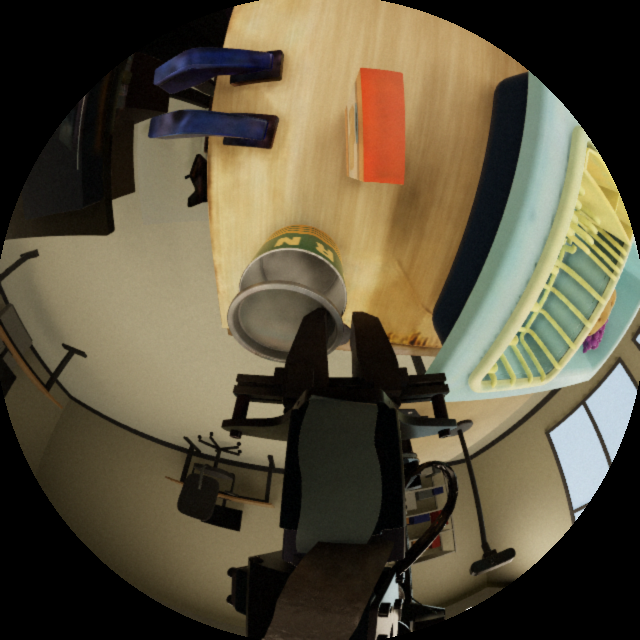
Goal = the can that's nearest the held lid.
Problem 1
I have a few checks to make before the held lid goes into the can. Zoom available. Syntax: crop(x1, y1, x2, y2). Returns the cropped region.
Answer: crop(190, 230, 370, 410)
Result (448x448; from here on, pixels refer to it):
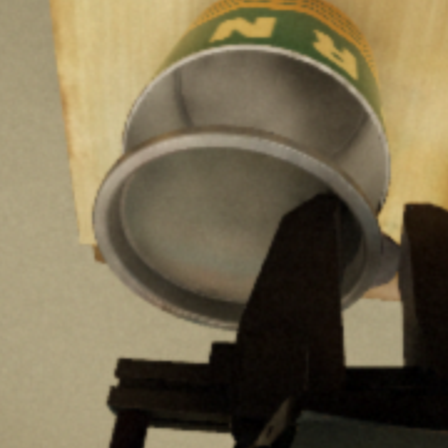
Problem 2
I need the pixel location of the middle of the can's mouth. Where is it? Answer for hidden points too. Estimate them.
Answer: [252, 174]
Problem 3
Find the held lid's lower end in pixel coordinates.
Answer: [238, 224]
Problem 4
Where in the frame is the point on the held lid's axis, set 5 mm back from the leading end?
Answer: [235, 240]
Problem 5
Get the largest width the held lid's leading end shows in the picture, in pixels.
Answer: 244
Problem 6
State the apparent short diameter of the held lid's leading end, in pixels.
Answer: 170
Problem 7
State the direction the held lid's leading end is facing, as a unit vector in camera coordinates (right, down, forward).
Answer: [0.03, -0.72, 0.69]
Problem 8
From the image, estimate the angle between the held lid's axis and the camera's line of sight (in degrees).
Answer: 47
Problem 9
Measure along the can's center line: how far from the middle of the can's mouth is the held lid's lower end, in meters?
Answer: 0.0064 m
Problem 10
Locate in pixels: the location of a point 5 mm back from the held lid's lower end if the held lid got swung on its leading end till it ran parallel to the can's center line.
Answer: [235, 238]
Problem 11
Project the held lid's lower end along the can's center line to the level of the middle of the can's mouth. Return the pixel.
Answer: [242, 208]
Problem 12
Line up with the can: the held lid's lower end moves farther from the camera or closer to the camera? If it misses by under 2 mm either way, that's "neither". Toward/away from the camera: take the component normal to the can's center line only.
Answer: Closer
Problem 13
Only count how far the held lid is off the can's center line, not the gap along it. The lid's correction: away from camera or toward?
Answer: Toward the camera.
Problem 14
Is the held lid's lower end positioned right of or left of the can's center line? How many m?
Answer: 0.0006 m left
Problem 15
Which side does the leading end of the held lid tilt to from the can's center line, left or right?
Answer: Left
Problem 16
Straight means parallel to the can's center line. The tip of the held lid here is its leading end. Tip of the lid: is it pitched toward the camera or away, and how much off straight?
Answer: Toward, 8°
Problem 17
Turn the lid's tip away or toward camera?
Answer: away
